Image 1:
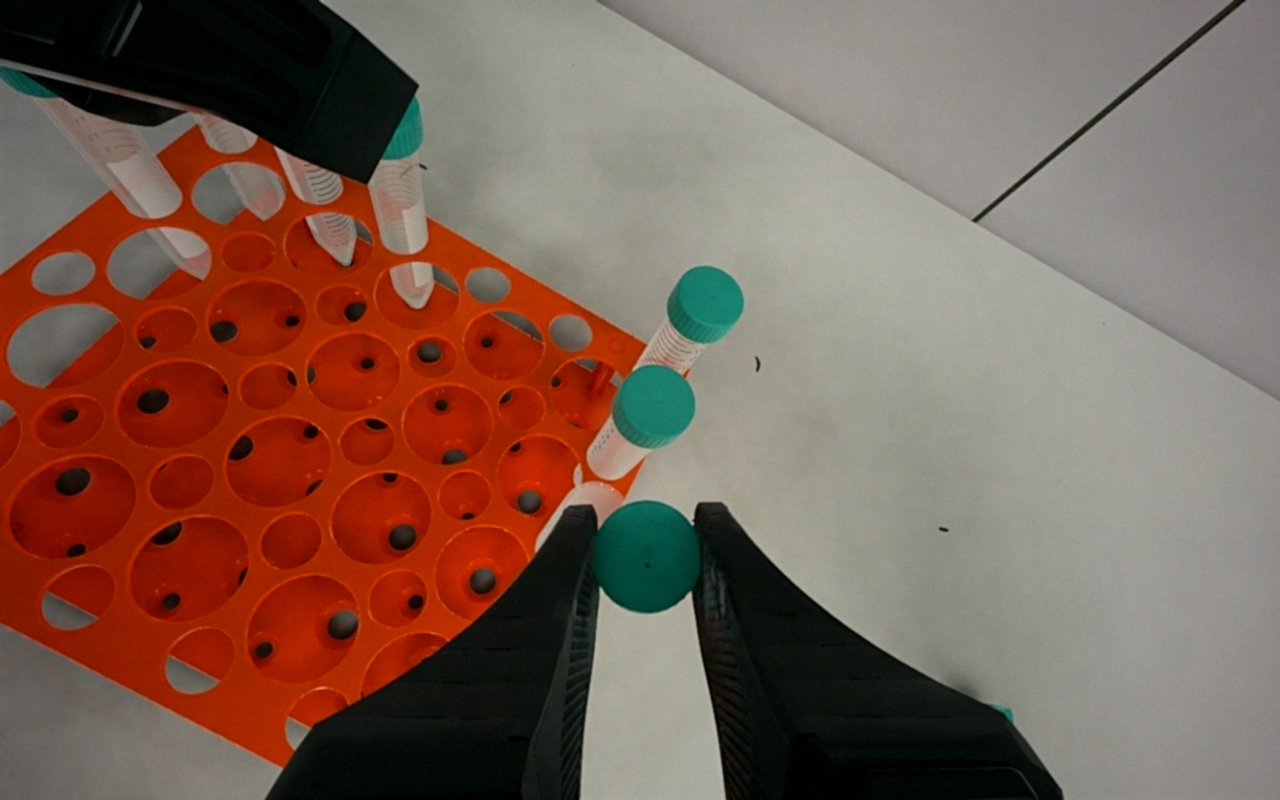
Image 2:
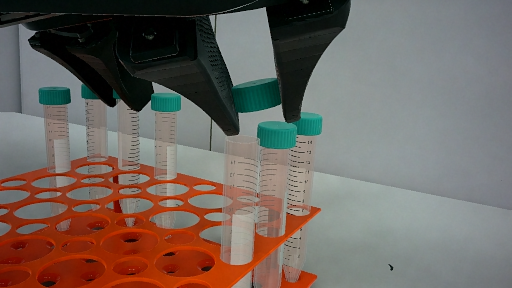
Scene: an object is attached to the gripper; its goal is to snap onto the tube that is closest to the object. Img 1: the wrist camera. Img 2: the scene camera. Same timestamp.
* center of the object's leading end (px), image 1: [646, 559]
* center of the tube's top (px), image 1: [595, 515]
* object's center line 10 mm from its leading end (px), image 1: [646, 554]
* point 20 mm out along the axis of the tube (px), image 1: [612, 500]
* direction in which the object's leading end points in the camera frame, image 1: [-0.01, 0.35, 0.94]
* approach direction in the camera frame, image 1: [-0.25, 0.34, 0.90]
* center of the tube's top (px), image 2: [242, 138]
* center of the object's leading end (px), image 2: [259, 106]
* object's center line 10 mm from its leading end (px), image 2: [254, 84]
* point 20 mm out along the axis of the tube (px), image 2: [244, 96]
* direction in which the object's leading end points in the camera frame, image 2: [0.20, 0.95, 0.24]
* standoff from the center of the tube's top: 18 mm
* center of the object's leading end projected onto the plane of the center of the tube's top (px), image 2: [257, 145]
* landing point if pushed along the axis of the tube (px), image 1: [626, 565]
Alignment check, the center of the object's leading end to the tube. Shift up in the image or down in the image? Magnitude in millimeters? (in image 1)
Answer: 11 mm up
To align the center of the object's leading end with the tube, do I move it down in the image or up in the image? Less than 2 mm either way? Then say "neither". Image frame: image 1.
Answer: up
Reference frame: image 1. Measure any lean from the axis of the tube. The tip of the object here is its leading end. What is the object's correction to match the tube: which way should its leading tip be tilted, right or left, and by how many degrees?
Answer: Left, 14 degrees
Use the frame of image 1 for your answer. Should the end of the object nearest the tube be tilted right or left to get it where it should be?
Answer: left
